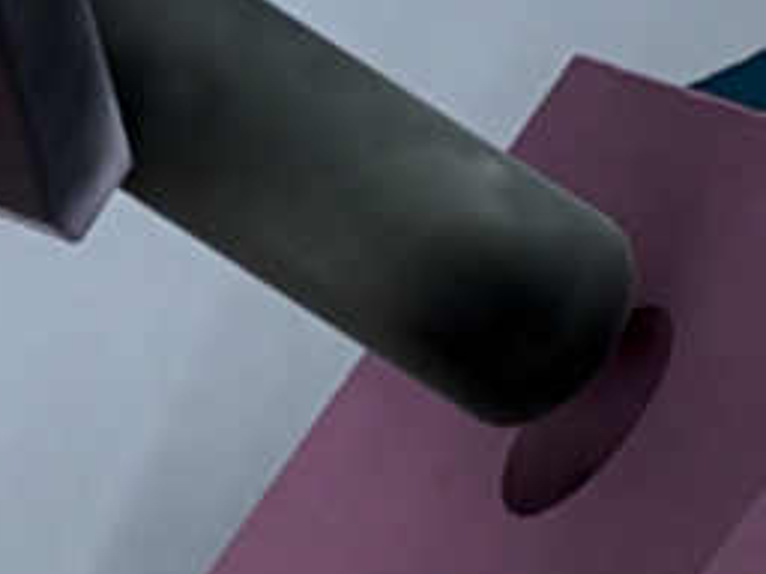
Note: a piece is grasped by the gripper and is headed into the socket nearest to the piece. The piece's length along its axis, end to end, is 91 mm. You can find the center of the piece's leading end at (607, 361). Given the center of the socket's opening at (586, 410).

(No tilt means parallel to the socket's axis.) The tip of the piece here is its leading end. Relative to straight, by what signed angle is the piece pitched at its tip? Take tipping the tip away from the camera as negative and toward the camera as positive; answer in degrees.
+20°
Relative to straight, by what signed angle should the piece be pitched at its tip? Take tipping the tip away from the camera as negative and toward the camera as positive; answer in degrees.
-20°
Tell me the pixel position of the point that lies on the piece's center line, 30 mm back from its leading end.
(213, 107)
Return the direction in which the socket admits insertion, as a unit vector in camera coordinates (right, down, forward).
[0.78, 0.56, 0.28]
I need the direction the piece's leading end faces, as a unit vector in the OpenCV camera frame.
[0.83, 0.55, -0.08]
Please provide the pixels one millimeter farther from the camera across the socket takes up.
5.7
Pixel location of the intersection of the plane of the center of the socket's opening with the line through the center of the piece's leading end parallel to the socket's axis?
(619, 370)
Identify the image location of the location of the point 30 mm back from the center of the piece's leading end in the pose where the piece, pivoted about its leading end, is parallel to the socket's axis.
(249, 95)
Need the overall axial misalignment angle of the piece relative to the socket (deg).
21°
